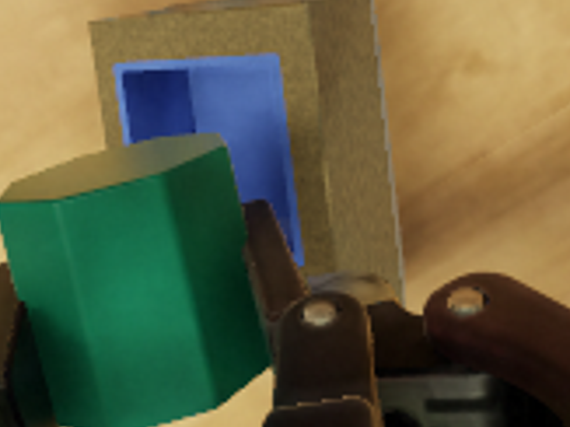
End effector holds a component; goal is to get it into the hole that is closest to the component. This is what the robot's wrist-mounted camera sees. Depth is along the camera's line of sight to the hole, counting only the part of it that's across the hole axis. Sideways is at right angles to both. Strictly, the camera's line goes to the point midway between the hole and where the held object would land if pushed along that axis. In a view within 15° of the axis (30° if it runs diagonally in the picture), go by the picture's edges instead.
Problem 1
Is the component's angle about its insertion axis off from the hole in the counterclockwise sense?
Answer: Yes.
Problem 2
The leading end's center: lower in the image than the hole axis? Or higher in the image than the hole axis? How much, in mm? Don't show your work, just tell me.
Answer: 13 mm lower
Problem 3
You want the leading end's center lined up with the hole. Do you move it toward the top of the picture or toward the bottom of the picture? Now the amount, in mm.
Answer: 13 mm up
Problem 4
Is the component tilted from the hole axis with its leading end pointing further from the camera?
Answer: No
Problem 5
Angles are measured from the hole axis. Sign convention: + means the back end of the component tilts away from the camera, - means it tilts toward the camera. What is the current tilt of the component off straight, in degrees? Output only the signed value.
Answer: +6
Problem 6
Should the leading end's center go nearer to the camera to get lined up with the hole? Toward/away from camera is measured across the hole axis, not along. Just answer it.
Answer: No
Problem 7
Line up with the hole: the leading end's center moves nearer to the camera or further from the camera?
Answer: Further
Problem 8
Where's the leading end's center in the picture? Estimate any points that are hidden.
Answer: [212, 230]
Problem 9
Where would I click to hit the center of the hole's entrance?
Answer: [204, 160]
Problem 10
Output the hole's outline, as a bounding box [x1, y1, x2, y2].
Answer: [120, 63, 295, 257]
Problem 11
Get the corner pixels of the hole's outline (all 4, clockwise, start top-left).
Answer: [120, 71], [271, 63], [295, 257], [145, 244]
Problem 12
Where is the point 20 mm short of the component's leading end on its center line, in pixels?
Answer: [134, 273]
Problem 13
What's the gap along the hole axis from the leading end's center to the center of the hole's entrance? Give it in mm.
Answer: 16 mm
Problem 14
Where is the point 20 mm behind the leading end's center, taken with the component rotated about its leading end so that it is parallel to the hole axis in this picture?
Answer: [140, 268]
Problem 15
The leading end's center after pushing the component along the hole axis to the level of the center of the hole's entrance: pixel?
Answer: [259, 205]
